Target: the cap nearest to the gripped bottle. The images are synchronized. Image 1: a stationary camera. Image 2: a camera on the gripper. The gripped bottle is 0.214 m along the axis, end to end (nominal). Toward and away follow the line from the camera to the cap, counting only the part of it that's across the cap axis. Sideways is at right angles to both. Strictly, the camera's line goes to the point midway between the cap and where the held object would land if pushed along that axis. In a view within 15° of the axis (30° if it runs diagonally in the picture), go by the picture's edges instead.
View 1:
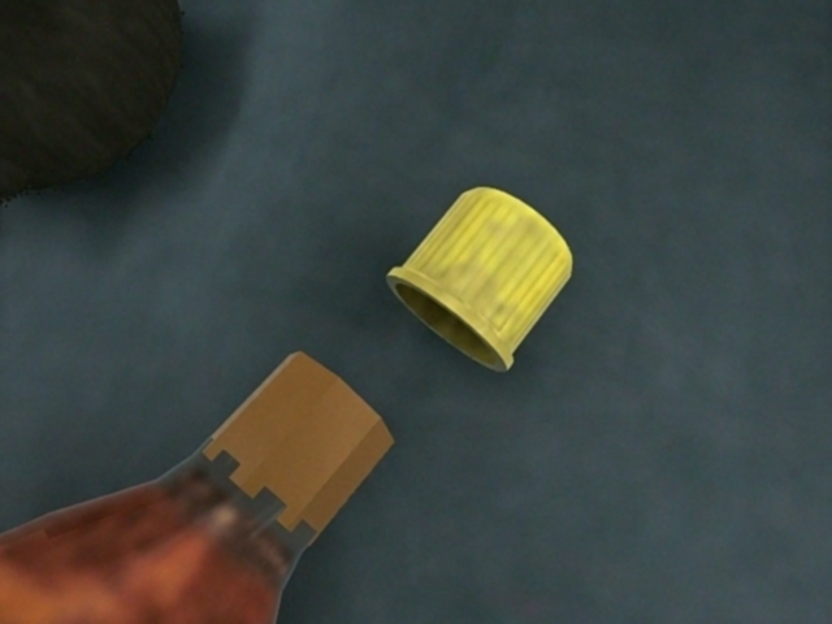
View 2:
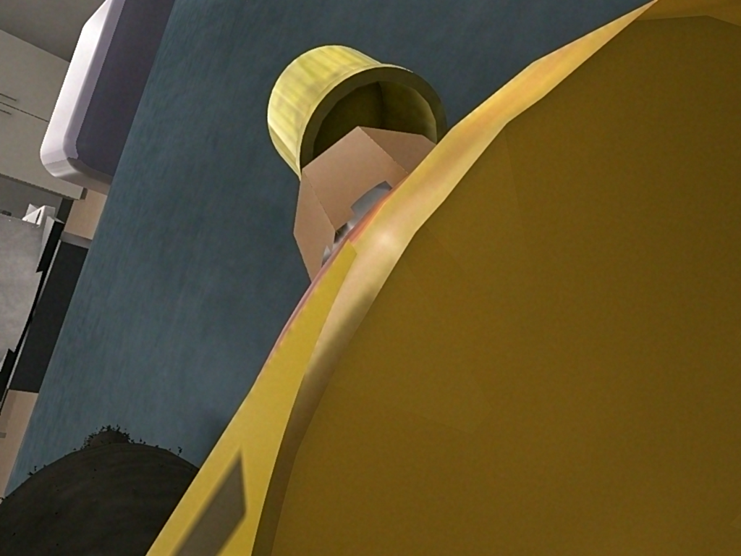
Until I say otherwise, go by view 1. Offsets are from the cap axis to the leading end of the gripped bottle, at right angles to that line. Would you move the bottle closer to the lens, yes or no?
No
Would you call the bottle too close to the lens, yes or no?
Yes
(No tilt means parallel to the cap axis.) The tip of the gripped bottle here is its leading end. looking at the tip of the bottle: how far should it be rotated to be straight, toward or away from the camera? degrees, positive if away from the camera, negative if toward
-12°
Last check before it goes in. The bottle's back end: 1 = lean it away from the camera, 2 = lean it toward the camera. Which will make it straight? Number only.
1
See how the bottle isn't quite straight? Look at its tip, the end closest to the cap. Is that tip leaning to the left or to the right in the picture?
Right
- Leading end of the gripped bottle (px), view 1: [341, 397]
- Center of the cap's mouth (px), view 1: [445, 324]
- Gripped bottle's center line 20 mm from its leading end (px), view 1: [267, 480]
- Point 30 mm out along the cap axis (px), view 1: [357, 435]
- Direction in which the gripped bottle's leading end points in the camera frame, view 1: [0.62, -0.70, 0.36]
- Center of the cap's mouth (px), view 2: [377, 151]
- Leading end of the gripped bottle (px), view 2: [375, 208]
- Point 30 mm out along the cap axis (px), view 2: [457, 217]
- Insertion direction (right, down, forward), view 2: [-0.43, -0.52, 0.74]
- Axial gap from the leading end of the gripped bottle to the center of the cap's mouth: 25.7 mm
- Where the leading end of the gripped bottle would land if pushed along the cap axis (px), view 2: [316, 151]
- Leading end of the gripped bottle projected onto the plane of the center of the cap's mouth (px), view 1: [423, 295]
